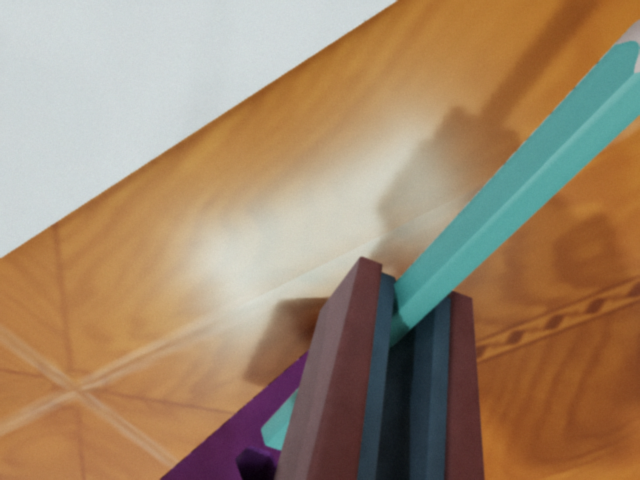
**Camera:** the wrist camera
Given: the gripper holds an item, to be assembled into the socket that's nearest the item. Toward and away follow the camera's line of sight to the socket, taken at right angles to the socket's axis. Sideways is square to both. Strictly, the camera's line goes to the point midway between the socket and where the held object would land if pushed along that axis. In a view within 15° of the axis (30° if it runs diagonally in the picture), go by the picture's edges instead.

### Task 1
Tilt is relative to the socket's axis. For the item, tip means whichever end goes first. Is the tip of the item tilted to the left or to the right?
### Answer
The tip is tilted to the left.

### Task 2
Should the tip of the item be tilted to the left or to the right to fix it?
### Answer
The tip should be tilted to the right.

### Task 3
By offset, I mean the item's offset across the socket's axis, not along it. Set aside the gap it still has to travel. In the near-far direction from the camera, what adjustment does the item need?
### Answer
Move it farther from the camera.

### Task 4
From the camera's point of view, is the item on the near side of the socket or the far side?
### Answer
The near side.

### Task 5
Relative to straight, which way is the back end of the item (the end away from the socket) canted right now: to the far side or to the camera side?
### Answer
Camera side
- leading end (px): (275,434)
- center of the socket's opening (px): (257,466)
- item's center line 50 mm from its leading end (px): (349,360)
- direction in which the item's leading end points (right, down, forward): [-0.36, 0.53, 0.77]
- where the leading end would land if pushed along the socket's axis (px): (253,473)
